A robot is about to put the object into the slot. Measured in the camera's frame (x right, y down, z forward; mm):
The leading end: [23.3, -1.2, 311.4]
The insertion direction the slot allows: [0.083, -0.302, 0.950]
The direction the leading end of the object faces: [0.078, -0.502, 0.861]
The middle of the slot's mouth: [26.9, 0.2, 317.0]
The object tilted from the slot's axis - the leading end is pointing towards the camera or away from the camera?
towards
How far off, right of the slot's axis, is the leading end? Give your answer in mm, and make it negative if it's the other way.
-3
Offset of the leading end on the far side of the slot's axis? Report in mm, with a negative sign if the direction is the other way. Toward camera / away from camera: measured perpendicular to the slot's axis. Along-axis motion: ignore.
-3
